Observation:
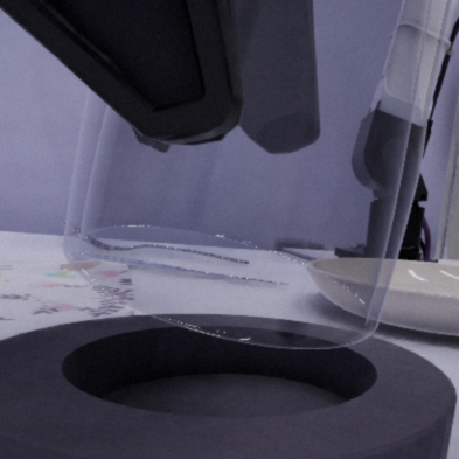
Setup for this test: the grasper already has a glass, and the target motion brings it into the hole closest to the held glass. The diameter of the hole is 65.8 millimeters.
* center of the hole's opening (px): [232, 359]
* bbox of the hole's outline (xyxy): [61, 325, 377, 417]
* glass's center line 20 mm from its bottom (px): [258, 182]
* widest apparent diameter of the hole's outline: 316 px
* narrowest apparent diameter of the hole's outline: 91 px
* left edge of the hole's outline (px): [68, 354]
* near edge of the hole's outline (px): [230, 417]
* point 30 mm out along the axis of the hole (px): [235, 220]
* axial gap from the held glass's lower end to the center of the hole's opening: 18.2 mm
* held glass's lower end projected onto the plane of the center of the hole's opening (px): [234, 361]
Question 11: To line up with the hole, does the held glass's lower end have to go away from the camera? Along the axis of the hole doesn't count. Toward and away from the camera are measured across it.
yes
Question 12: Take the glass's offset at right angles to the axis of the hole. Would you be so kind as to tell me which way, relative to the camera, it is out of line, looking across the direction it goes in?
Toward the camera
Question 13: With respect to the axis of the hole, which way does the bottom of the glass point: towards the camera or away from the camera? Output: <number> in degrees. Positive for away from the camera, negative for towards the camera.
11
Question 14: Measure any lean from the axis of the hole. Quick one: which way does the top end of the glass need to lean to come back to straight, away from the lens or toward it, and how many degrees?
Away from the lens, 11°
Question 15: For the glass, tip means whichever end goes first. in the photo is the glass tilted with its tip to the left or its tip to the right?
left
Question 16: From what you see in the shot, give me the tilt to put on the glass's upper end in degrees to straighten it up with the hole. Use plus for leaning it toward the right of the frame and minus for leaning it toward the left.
-10°
